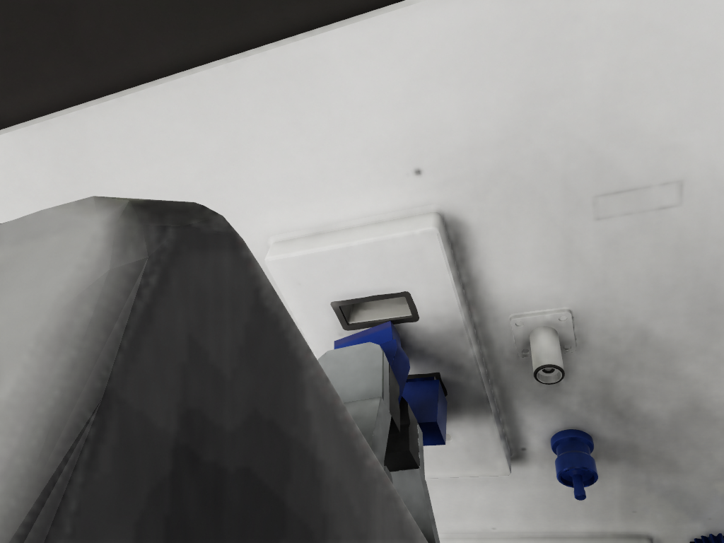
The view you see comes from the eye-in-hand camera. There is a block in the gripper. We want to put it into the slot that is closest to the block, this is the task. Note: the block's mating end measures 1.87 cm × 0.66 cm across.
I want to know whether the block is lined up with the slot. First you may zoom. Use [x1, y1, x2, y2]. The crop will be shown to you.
[280, 250, 430, 400]
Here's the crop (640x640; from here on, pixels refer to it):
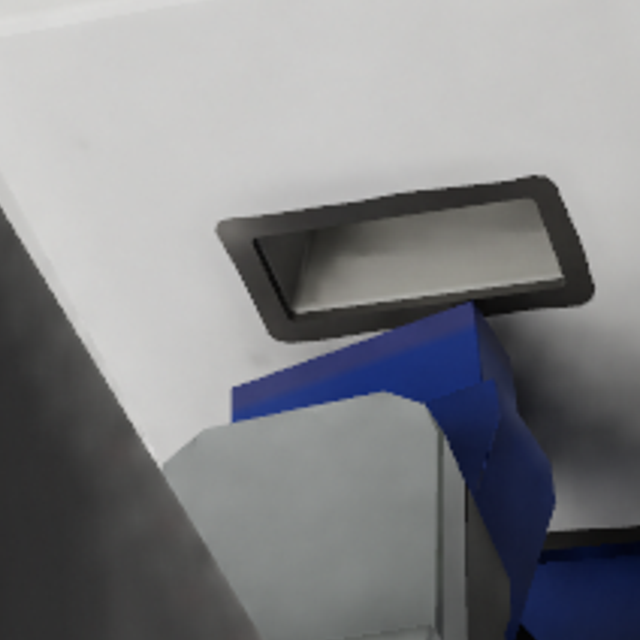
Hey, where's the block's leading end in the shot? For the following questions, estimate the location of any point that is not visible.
(370, 373)
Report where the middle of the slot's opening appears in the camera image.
(408, 262)
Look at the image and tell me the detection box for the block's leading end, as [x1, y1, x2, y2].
[229, 300, 511, 443]
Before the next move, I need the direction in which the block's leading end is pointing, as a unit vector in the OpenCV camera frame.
[-0.04, -0.65, 0.76]
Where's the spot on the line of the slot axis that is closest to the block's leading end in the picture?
(402, 293)
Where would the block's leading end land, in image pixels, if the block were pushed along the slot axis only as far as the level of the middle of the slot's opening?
(376, 342)
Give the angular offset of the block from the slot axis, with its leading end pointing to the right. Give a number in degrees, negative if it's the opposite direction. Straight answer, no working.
-11
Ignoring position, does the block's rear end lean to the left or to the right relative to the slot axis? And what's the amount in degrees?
right, 11°
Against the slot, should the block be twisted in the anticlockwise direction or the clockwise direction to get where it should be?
clockwise
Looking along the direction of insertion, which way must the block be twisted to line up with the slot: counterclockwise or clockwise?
clockwise
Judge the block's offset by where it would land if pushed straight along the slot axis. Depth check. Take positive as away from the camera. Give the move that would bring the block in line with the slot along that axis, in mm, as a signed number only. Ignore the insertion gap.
-8.5
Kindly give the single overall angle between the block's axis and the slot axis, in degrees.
11°
